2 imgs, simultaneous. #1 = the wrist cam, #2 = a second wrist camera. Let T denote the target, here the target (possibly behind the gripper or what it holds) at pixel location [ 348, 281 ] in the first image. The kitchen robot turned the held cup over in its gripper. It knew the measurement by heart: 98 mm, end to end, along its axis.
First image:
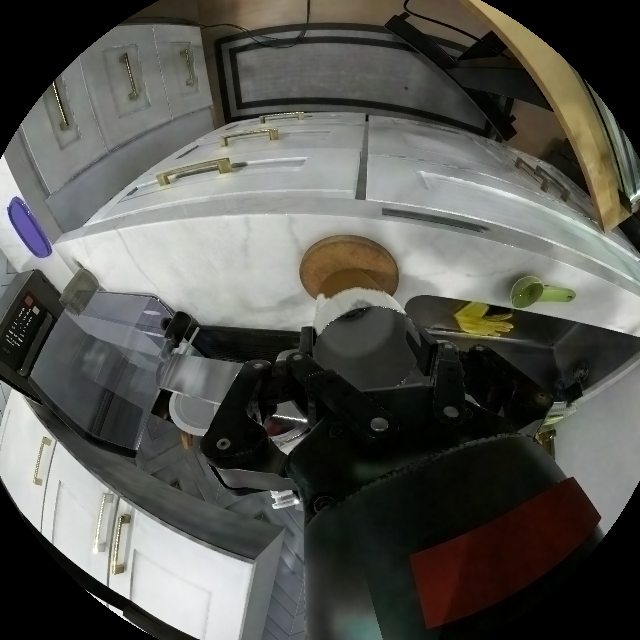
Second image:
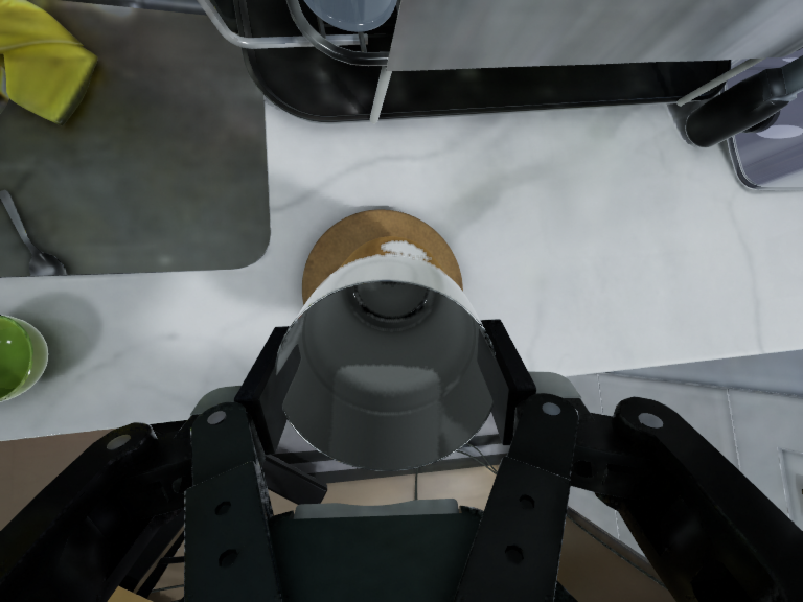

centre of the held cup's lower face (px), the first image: x=346, y=295
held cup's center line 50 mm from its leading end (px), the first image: x=355, y=320
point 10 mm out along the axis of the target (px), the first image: x=347, y=288
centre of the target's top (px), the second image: x=386, y=287
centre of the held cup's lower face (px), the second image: x=392, y=283
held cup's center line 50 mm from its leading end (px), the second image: x=390, y=320
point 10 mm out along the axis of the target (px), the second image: x=389, y=285
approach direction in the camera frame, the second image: [-0.20, 0.11, 0.97]
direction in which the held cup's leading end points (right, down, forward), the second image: [-0.01, -0.36, 0.93]
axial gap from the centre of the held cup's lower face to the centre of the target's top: 1.86 cm
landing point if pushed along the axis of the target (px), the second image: x=386, y=288
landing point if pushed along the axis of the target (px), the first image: x=348, y=281

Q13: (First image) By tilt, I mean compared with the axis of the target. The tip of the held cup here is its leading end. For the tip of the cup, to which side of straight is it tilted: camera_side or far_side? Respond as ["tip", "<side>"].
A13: ["tip", "far_side"]

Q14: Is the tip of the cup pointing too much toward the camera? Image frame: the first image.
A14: No

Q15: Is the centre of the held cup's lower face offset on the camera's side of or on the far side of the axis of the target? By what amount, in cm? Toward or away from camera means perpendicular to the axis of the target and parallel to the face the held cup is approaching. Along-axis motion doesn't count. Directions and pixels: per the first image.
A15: camera's side, 0.04 cm

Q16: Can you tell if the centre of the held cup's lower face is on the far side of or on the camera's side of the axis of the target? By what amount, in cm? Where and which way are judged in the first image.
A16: camera's side, 0.04 cm

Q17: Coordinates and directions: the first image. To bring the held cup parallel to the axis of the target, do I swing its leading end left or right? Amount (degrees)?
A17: right, 10.6°

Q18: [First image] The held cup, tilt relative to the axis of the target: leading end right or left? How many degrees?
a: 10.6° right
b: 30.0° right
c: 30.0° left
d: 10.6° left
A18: d

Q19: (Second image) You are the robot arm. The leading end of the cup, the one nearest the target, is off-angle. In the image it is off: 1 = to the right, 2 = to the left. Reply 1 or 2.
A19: 1
